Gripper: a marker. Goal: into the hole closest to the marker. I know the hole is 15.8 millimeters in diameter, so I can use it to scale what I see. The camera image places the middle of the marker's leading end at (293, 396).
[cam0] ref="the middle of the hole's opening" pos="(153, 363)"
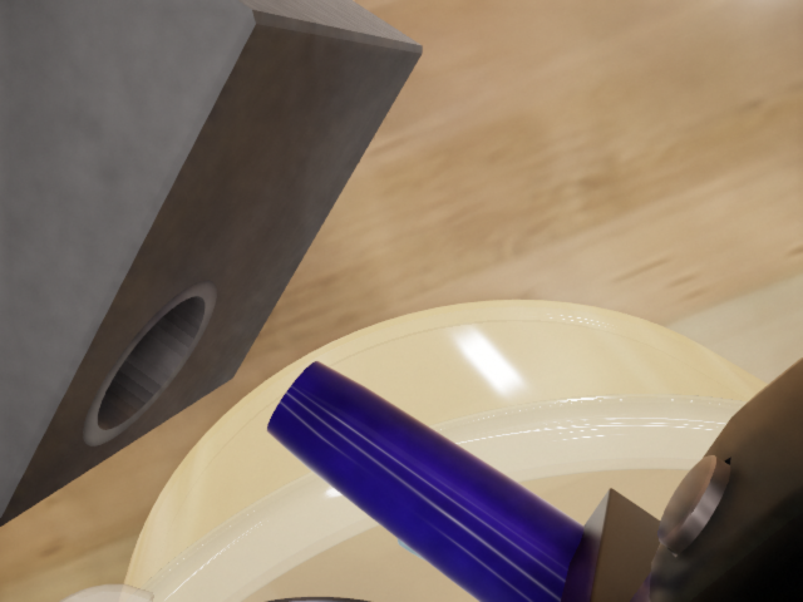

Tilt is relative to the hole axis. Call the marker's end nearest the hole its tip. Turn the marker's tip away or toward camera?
toward

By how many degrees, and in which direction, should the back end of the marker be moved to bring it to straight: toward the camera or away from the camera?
3°, away from the camera

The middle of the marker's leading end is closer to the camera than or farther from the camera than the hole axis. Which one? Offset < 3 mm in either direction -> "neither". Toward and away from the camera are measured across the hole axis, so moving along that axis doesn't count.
Farther

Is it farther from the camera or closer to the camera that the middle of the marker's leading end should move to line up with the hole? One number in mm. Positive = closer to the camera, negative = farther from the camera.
11

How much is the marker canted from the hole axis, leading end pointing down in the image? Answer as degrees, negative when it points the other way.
0
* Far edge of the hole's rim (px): (172, 373)
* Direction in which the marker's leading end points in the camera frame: [-0.82, -0.55, 0.15]
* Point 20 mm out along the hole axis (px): (319, 482)
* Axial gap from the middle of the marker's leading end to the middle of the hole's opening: 12 mm
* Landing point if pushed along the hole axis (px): (208, 336)
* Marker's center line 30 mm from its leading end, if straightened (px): (523, 559)
